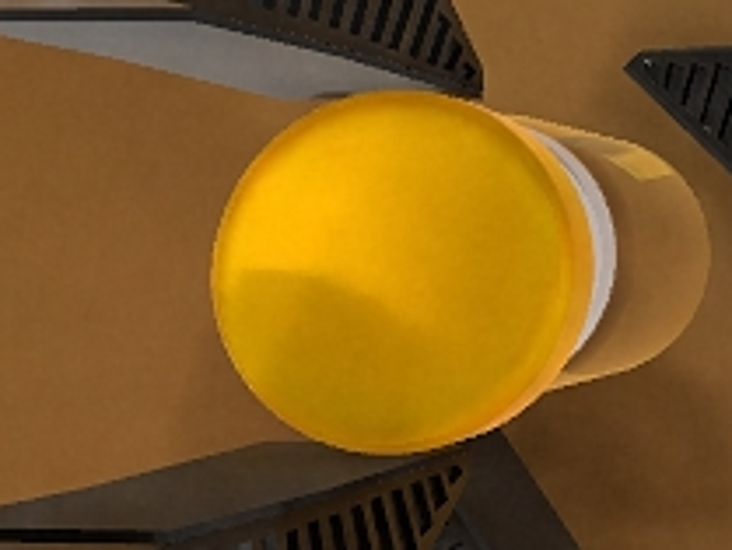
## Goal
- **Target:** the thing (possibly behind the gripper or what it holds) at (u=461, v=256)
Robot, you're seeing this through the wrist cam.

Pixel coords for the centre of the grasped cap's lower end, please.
[424, 270]

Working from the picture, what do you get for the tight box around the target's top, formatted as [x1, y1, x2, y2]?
[325, 118, 598, 396]

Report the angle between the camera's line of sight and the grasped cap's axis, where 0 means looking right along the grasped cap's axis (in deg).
21

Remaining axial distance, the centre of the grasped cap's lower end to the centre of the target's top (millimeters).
13.1 mm

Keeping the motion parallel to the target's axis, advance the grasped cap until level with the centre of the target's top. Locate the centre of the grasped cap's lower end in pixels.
[464, 269]

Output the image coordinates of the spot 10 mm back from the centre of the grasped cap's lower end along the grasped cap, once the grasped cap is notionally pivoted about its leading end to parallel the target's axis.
[391, 271]

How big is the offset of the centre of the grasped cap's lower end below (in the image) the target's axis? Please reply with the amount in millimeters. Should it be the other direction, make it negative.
1.8

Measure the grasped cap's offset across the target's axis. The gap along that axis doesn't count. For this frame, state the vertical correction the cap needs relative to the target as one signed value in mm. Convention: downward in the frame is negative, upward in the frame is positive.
+1.8 mm

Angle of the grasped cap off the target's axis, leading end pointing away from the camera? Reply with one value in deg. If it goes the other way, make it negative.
2

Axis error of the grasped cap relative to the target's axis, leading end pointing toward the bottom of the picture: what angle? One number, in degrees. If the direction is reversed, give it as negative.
1

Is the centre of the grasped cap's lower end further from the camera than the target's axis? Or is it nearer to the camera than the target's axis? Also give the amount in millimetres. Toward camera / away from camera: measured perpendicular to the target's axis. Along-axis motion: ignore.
0.4 mm nearer

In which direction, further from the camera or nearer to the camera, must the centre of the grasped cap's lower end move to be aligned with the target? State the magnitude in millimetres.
0.4 mm further
